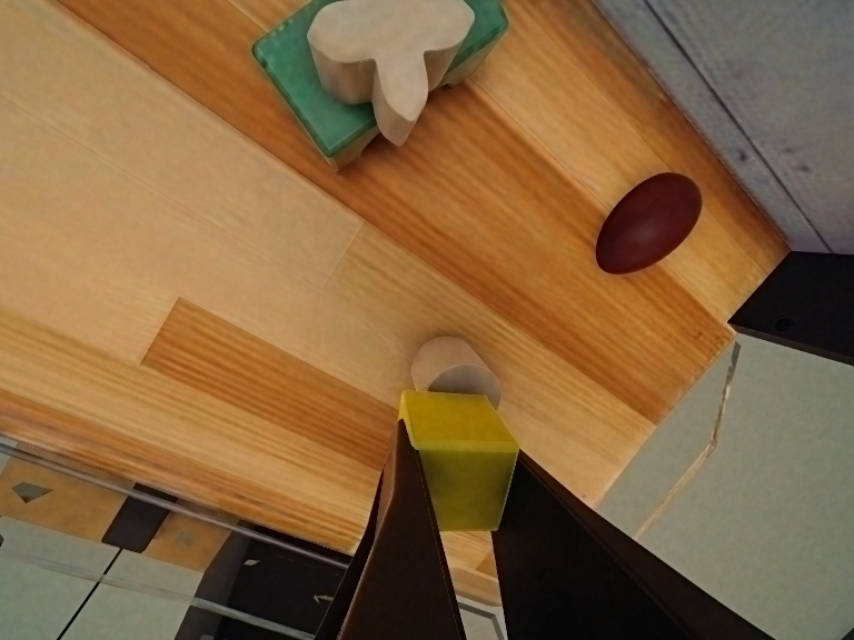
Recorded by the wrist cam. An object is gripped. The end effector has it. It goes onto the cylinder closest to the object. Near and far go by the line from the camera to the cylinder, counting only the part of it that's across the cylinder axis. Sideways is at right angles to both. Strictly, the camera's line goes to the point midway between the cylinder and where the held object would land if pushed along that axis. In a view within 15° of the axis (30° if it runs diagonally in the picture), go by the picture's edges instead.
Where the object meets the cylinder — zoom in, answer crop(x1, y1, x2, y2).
crop(310, 280, 570, 540)
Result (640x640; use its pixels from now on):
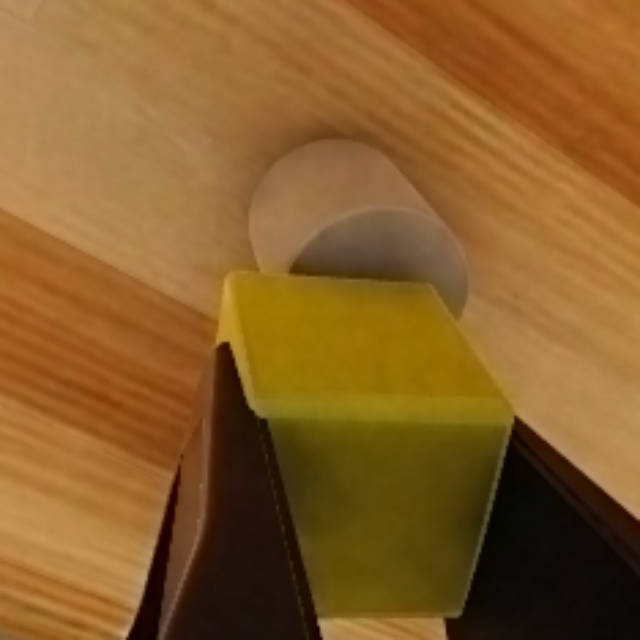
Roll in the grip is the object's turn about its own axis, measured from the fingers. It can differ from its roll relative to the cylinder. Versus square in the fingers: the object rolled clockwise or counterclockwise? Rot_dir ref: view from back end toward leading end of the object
Counterclockwise
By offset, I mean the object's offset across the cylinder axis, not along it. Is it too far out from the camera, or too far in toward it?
Too far out from the camera, 4.3 mm.
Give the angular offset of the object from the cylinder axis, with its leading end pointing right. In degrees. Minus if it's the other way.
1
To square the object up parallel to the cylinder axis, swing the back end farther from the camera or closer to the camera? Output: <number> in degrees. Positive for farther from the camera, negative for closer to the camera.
1
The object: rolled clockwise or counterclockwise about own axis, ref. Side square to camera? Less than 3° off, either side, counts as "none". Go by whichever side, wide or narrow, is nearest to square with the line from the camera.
Clockwise
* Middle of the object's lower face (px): [314, 367]
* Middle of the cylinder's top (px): [376, 299]
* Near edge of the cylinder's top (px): [340, 215]
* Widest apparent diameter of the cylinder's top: 203 px
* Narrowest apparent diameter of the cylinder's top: 172 px
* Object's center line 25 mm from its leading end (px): [357, 495]
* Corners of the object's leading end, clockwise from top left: [226, 265], [431, 279], [393, 458], [198, 454]
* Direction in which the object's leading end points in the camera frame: [-0.16, -0.26, 0.95]
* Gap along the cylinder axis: 2.2 mm
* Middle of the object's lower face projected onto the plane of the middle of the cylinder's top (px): [311, 358]
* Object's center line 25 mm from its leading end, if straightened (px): [361, 497]
